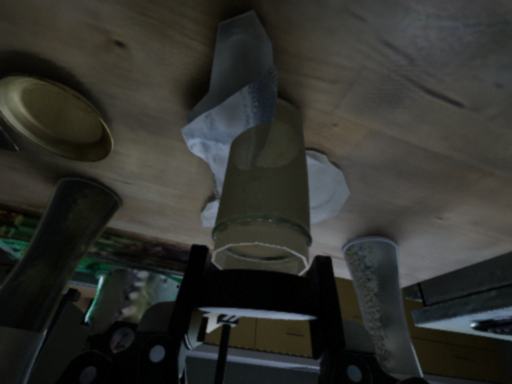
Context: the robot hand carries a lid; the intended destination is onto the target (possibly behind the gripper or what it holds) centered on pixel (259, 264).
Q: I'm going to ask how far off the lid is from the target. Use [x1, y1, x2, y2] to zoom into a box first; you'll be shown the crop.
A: [150, 150, 370, 370]
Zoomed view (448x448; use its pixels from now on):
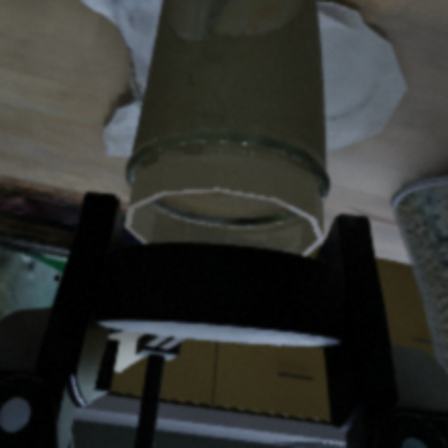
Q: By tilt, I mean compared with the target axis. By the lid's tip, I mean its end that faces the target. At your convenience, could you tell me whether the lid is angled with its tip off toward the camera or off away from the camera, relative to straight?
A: Toward
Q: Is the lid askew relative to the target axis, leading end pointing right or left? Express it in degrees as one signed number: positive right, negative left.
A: 0
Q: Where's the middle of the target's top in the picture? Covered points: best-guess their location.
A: [222, 233]
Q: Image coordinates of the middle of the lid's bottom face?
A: [222, 267]
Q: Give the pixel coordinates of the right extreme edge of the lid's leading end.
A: [340, 277]
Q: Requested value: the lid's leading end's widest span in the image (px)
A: 240 px
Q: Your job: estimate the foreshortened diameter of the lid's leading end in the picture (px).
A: 44 px
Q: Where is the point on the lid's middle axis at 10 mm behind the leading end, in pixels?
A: [218, 317]
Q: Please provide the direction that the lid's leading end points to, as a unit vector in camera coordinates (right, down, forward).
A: [0.08, -0.87, 0.49]
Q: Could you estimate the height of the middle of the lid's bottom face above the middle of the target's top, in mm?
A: 7.5 mm
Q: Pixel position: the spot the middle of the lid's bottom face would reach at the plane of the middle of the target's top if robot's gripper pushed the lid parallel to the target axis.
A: [225, 233]
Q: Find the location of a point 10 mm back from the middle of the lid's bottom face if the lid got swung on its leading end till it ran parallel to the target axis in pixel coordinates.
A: [218, 316]
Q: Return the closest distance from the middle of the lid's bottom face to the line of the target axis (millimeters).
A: 0.6 mm
